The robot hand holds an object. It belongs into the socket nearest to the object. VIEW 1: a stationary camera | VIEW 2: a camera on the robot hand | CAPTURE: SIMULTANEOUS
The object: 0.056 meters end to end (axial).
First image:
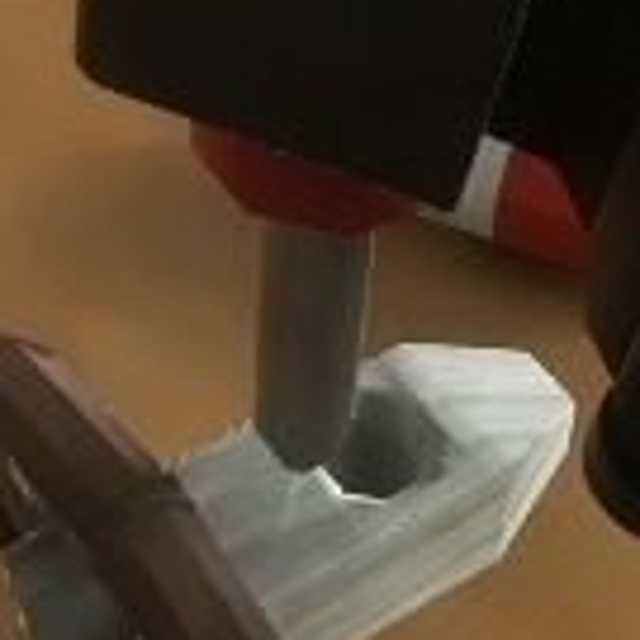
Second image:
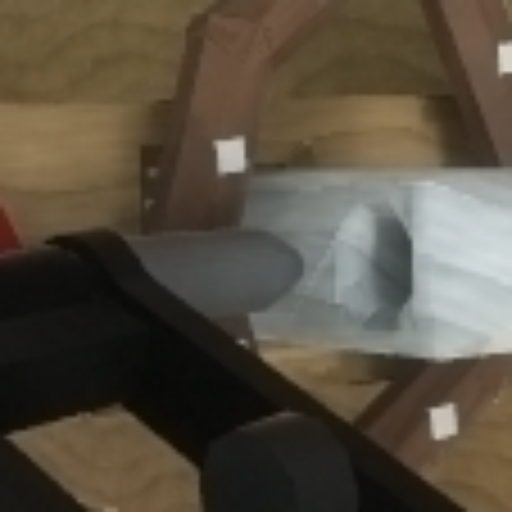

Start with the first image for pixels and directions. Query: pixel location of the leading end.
(300, 459)
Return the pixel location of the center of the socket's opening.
(373, 445)
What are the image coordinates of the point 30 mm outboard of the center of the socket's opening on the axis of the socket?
(379, 122)
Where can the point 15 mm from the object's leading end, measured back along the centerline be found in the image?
(313, 304)
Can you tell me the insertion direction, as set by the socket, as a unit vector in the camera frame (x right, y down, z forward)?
[-0.11, 0.54, 0.83]
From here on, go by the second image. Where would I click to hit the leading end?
(295, 265)
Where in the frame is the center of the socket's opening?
(373, 264)
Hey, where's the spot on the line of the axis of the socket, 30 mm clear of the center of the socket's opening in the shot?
(5, 293)
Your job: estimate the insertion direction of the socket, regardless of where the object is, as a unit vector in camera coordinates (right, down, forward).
[0.81, 0.04, 0.58]
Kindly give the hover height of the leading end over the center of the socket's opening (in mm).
3.0
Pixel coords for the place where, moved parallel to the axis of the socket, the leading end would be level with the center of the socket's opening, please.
(328, 262)
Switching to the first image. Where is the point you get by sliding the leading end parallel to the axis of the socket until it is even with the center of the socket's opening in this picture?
(301, 485)
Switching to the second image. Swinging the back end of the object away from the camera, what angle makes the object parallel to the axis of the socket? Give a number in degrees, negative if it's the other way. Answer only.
+5
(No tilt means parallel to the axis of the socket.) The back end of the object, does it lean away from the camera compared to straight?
No
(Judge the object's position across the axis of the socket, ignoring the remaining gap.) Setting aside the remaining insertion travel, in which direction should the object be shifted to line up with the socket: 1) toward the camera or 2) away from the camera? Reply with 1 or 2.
1
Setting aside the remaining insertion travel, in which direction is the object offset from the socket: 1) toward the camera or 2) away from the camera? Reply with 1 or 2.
2
